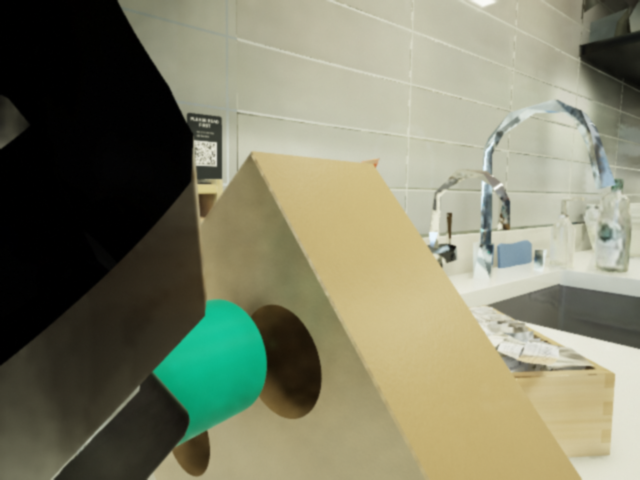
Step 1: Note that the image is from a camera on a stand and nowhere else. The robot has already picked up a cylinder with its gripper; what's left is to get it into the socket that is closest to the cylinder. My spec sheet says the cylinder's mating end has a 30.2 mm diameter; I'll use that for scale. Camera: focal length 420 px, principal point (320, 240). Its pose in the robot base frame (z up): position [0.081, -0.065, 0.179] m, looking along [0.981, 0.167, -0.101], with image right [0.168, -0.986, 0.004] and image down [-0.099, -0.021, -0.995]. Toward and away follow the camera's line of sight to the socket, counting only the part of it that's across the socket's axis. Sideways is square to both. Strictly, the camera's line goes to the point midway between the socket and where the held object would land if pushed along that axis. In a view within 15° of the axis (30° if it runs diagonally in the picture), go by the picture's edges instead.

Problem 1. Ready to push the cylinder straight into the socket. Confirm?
No. Tilt the cylinder's tail end 11° to the far side, pivoting on its leading end. Move the cylinder 6 mm toward the bottom of the picture and 4 mm to the near side. Then slide it straight in.
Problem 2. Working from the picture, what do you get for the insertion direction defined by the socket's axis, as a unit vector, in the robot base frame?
[0.84, -0.54, 0.00]
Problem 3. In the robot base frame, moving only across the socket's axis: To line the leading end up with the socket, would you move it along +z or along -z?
-z
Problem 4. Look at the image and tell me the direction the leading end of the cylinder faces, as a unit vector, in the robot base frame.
[0.93, -0.37, -0.06]
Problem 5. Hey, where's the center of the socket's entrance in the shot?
(278, 361)
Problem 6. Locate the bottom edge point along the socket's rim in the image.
(296, 419)
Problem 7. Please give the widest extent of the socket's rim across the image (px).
117 px
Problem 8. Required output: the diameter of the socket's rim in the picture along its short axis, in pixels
73 px
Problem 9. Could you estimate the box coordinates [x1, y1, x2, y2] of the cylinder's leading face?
[183, 299, 268, 412]
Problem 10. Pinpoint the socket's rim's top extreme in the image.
(261, 306)
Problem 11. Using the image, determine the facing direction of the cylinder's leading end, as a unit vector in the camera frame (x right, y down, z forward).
[0.52, -0.03, 0.85]
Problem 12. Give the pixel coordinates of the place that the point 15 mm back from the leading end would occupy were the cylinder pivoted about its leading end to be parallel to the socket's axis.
(169, 372)
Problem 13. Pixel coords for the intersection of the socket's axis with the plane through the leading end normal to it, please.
(238, 376)
